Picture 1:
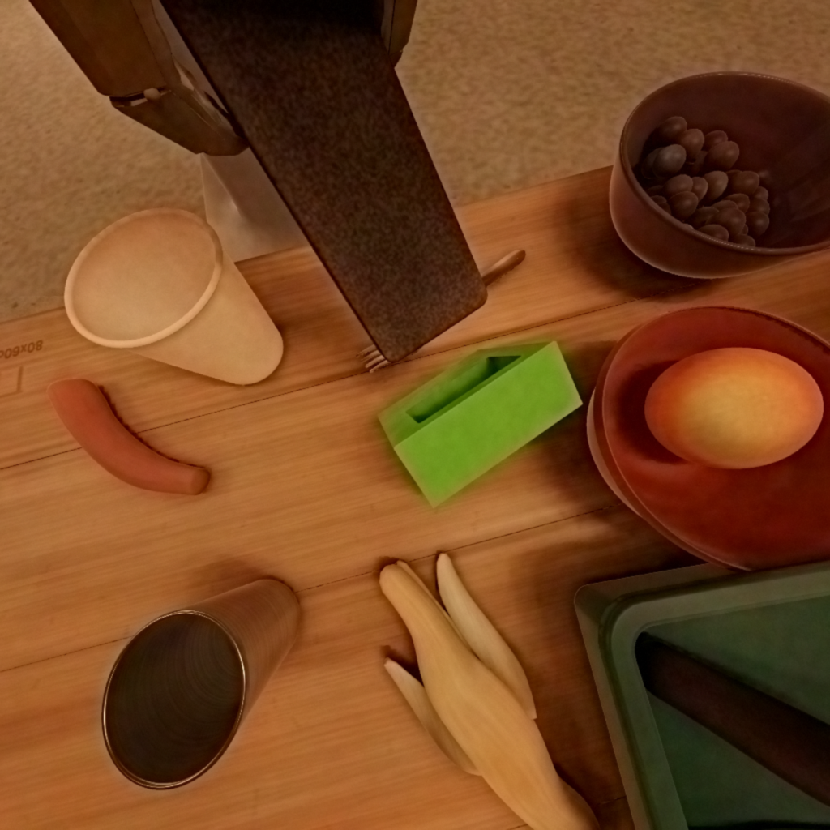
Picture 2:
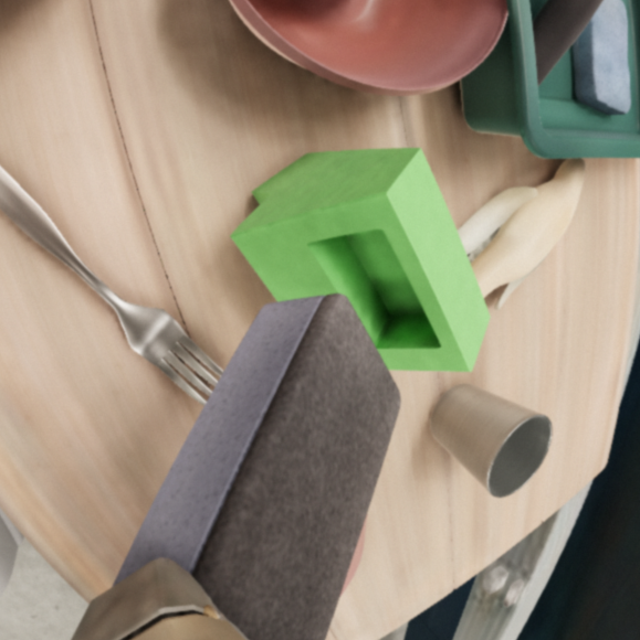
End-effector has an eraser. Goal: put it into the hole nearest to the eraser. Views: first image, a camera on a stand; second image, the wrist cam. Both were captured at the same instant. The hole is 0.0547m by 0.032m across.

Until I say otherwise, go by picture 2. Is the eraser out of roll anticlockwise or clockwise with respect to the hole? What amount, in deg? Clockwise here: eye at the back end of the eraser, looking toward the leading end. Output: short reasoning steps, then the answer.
Across its leading end, its midline runs from [305, 351] to [378, 346]
Matched to the hole, that would run from [306, 353] to [377, 344]
So it's rolled about 4° clockwise
=> Clockwise, 4°

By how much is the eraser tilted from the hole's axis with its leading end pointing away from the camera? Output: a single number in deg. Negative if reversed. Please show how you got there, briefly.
If it were straight, the eraser would be seen about 58° from end-on
It's seen about 53° from end-on
Its back end leans 58 - 53 = 5° nearer to the camera, so its leading end points further from the camera
=> +5

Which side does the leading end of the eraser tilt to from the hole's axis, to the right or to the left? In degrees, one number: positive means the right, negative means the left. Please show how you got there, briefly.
Leading end at [339, 349]
50 mm back along its center line: [282, 485]
If it were straight, that would be at [263, 481]
The difference has a component of 18.3 px to the right
At about 3.64 px/mm, that's 18.3 / 3.64 = 5.0 mm
Its back end leans asin(5.0 / 50) = 6° that way, so its leading end points to the left
=> -6

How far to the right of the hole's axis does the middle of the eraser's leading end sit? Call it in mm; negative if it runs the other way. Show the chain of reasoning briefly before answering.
Leading end at [339, 349], hole at [376, 296]
Gap along the axis ≈ 27.5 mm
Pushed straight in, it lands at [372, 293]
Its miss has a component of 5.2 px to the left
Scale that way ≈ 2.77 px/mm
Offset = 5.2 / 2.77 = 1.9 mm
=> -1.9
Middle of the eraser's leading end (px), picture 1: [432, 333]
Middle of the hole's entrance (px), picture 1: [458, 386]
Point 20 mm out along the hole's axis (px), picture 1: [438, 349]
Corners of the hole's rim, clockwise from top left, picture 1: [404, 411], [488, 356], [522, 355], [418, 424]
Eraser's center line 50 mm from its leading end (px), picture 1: [372, 220]
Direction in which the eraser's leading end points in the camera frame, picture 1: [0.49, 0.78, 0.39]
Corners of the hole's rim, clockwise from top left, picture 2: [306, 243], [381, 227], [442, 348], [373, 348]
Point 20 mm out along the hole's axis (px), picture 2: [354, 336]
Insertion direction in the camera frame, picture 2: [0.40, -0.76, 0.51]
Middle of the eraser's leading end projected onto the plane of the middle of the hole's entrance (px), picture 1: [460, 384]
